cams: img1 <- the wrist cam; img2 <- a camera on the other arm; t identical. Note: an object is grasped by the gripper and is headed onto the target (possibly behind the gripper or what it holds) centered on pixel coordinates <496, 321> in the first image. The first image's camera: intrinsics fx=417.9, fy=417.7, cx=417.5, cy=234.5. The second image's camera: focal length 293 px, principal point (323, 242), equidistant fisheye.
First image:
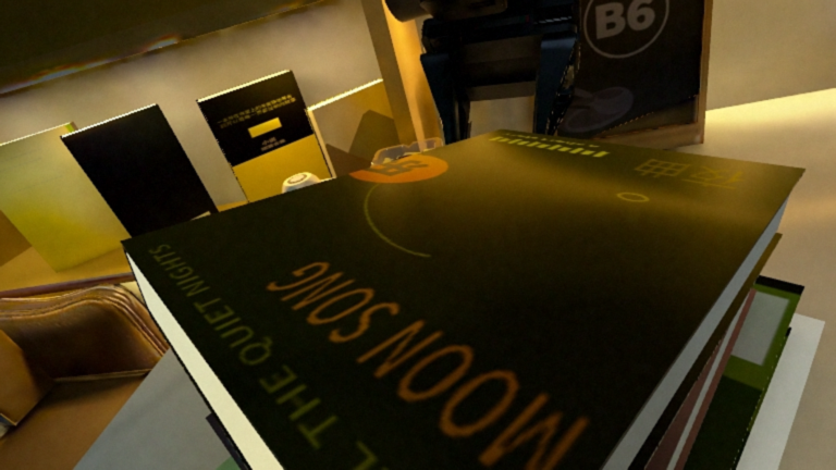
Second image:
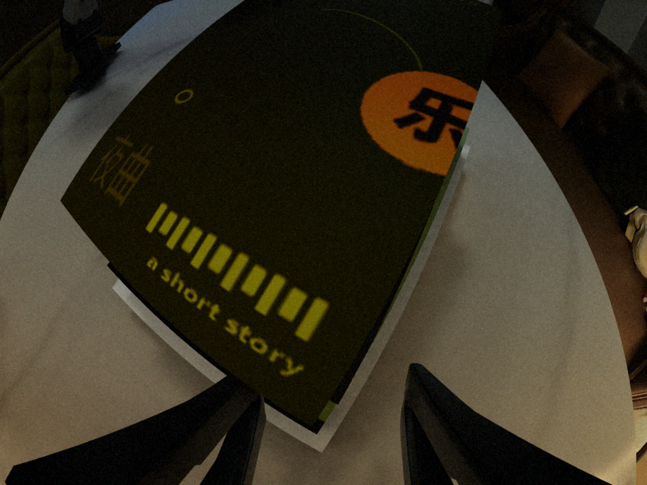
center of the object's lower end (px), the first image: (492, 273)
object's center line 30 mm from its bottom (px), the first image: (494, 203)
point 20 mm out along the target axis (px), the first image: (489, 287)
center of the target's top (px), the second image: (309, 145)
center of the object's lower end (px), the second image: (304, 106)
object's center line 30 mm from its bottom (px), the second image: (291, 59)
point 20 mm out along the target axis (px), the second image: (308, 117)
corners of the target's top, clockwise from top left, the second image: (98, 233), (299, 50), (469, 104), (338, 405)
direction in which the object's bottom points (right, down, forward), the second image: [0.14, 0.33, 0.94]
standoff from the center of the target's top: 27.2 mm
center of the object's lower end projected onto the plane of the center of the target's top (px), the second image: (306, 145)
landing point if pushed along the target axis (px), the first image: (501, 321)

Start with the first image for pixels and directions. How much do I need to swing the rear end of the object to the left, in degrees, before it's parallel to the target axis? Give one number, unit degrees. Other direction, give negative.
10

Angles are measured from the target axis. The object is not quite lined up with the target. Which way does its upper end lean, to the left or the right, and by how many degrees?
To the right, 10°

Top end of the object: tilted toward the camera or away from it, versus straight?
Away

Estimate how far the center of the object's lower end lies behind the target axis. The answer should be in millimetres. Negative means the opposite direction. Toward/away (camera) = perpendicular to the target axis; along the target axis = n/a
-0.2

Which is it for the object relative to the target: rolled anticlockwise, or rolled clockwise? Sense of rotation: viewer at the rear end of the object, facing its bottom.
clockwise

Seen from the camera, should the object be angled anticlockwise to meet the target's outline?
Yes

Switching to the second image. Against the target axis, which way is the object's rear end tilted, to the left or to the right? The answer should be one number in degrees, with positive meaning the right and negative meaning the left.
-9
